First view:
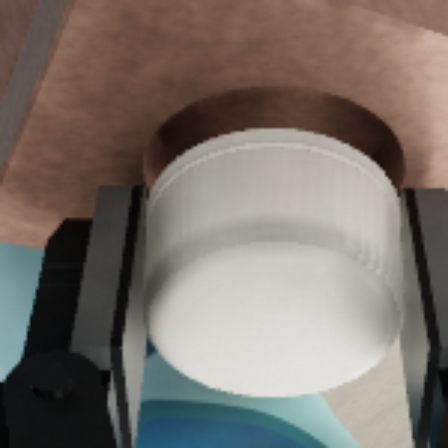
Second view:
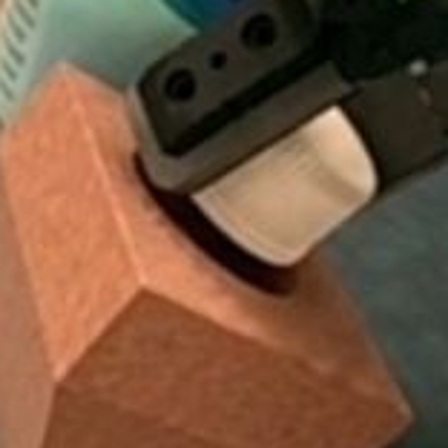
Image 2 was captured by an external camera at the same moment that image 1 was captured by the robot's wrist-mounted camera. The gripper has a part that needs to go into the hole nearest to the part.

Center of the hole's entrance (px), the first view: [275, 173]
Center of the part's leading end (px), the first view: [274, 221]
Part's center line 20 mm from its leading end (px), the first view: [274, 320]
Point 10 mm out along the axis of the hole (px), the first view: [275, 225]
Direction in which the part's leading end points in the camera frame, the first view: [-0.05, -0.76, 0.65]
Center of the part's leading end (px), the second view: [227, 180]
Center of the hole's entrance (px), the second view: [218, 218]
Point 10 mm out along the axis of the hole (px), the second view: [253, 181]
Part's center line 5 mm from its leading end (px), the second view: [246, 164]
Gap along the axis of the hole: 6.1 mm
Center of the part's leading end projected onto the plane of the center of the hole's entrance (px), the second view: [206, 202]
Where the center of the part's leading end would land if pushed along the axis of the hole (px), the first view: [273, 190]
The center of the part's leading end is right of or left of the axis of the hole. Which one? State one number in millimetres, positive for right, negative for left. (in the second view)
-3.7
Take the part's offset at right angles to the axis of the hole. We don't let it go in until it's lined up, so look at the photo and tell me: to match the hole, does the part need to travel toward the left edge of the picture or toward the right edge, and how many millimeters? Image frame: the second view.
Toward the right edge, 3.7 mm
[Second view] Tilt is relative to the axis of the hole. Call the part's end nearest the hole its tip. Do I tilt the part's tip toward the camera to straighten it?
Yes.
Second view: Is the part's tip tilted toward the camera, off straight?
No.
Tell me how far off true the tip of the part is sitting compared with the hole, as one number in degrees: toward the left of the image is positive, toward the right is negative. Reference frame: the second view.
7°
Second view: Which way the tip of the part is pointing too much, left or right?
It points too much to the left.
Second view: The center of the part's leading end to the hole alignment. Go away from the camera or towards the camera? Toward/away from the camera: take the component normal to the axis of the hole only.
Towards
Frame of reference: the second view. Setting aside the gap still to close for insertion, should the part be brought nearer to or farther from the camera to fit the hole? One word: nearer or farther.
nearer
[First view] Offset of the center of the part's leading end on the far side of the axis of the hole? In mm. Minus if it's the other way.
4.5
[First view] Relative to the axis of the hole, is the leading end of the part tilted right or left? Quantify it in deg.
0°
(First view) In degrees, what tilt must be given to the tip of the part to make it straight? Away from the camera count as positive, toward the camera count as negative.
-8°
